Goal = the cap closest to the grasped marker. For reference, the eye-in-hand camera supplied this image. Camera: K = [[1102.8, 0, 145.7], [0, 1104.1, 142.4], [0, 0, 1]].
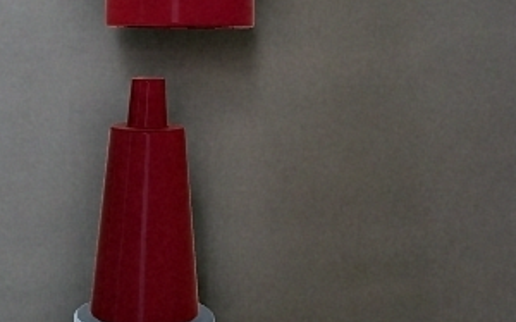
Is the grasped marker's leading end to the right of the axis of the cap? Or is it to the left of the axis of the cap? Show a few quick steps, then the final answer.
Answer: Leading end at (148, 78), cap at (179, 27)
Gap along the axis ≈ 5.5 mm
Pushed straight in, it lands at (148, 25)
Its miss has a component of 30.8 px left
Scale that way ≈ 9.21 px/mm
Offset = 30.8 / 9.21 = 3.3 mm
Final answer: Left
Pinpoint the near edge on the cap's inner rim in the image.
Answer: (180, 25)
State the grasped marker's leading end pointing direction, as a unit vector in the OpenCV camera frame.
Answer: [0.02, -0.99, -0.15]
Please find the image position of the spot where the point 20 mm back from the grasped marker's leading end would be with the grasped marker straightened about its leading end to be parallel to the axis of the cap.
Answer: (146, 265)
